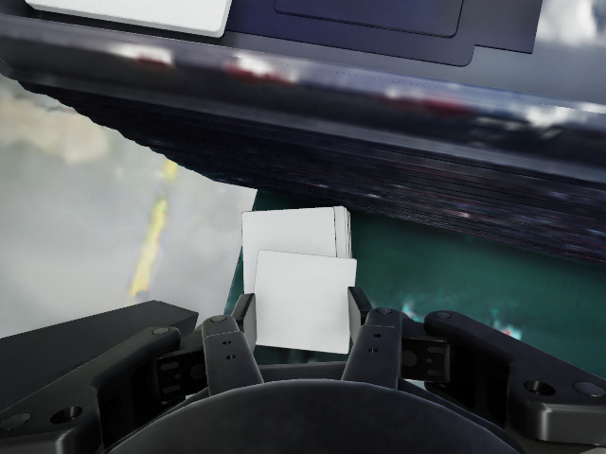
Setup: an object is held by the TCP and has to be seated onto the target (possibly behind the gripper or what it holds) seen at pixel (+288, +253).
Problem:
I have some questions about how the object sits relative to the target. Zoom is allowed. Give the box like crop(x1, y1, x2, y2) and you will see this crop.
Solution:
crop(150, 70, 490, 410)
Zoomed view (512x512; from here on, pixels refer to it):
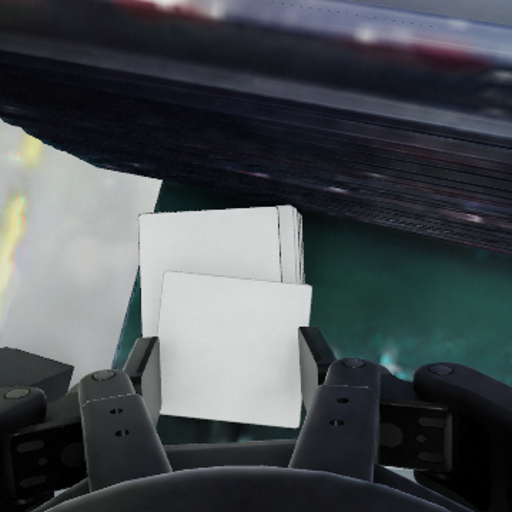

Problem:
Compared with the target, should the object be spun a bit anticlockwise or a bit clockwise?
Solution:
anticlockwise

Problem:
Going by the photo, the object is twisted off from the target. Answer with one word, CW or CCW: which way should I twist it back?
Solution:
CCW

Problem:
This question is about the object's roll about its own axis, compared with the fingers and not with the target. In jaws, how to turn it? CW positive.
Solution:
-9°

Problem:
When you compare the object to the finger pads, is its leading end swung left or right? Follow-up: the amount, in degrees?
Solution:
Can't tell exactly from this view: probably between 21 deg left and 26 deg right. I'd look again from closer, or from another side.

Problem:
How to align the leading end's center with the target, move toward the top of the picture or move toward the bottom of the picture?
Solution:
Up

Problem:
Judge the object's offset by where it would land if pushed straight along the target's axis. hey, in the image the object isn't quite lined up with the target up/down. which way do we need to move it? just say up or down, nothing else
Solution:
up

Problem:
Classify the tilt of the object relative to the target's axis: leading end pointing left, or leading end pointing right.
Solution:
Left

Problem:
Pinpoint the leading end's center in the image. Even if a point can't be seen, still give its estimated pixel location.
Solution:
[230, 347]

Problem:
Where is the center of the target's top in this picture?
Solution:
[209, 277]

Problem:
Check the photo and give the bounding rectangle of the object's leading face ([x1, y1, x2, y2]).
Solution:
[149, 269, 311, 427]

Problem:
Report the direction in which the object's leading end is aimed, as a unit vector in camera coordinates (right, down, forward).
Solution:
[0.00, 0.05, 1.00]

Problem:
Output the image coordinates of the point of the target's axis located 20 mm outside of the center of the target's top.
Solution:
[198, 277]

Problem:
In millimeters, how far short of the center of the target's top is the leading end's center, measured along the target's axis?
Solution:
Can't tell exactly when looking along the axis: about 2 to 21 mm. A side view would help.

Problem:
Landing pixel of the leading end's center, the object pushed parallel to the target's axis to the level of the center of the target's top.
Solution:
[232, 346]
